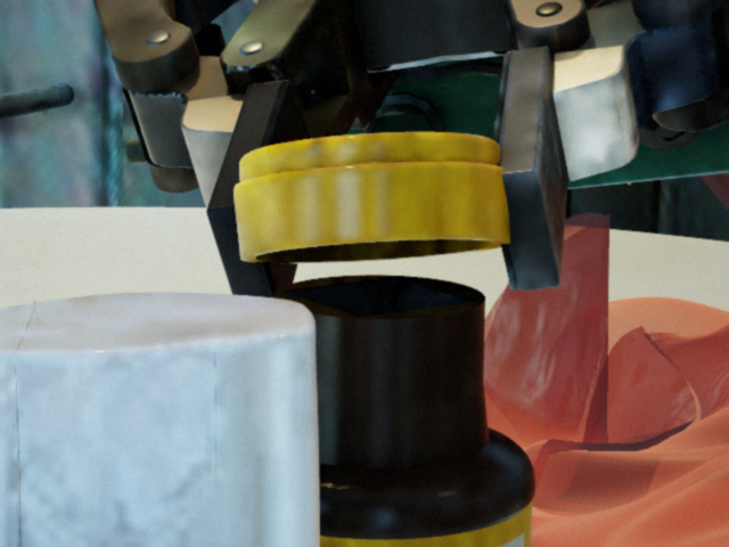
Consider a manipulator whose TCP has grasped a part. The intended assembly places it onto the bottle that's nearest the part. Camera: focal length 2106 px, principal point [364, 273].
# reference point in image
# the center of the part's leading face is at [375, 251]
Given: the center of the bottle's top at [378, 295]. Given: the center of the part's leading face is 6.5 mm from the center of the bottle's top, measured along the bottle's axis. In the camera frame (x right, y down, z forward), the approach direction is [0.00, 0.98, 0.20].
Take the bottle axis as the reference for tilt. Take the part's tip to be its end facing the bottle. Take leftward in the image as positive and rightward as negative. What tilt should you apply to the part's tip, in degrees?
3.6°
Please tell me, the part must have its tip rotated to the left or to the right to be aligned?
To the left.
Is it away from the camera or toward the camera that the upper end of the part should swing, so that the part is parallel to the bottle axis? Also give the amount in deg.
toward, 15.2 degrees
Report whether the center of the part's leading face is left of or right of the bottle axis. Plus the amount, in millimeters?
left, 1 mm
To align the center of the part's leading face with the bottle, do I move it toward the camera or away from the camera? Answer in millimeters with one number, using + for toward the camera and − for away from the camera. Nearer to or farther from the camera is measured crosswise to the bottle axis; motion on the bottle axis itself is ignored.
0
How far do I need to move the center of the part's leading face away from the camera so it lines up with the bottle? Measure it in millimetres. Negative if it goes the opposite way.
0
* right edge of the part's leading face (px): [510, 243]
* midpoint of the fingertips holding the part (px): [380, 255]
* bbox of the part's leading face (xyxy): [240, 238, 509, 263]
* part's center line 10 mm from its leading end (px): [371, 184]
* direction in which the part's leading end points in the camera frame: [0.06, 1.00, -0.06]
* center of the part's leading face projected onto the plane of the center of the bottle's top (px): [375, 294]
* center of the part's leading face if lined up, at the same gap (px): [379, 251]
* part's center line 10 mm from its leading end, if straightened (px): [375, 184]
